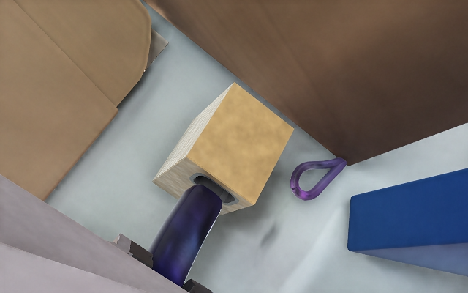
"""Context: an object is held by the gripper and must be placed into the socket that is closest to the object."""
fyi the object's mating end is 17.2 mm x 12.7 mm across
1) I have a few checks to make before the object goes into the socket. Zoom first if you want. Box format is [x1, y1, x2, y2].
[150, 150, 290, 290]
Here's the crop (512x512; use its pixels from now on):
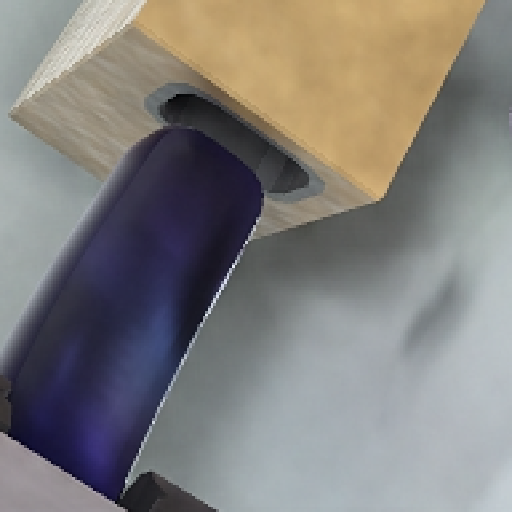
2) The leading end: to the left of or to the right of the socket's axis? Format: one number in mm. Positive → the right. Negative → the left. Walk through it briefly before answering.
Leading end at (211, 152), socket at (233, 144)
Gap along the axis ≈ 2.2 mm
Pushed straight in, it lands at (220, 137)
Its miss has a component of 15.2 px to the left
Scale that way ≈ 8.47 px/mm
Offset = 15.2 / 8.47 = 1.8 mm
=> -1.8
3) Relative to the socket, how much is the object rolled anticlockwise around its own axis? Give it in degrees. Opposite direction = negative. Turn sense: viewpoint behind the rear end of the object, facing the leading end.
-1
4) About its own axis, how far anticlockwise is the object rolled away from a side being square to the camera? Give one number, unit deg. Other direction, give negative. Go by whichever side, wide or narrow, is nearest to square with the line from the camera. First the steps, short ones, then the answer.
Across its leading end, its midline runs from (166, 120) to (254, 183)
Square to the camera, that would run from (163, 124) to (259, 180)
So it's rolled about 14° clockwise
=> -14
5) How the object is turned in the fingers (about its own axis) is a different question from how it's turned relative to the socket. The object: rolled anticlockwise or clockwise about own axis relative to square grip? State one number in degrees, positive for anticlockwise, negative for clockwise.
-2
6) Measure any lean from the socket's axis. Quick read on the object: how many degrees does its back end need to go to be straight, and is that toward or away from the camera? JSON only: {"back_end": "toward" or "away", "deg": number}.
{"back_end": "away", "deg": 4}
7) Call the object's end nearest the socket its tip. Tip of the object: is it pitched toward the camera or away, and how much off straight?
Away, 4°
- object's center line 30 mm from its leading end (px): (82, 375)
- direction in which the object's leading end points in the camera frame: [0.43, -0.75, 0.50]
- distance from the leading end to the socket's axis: 1.8 mm
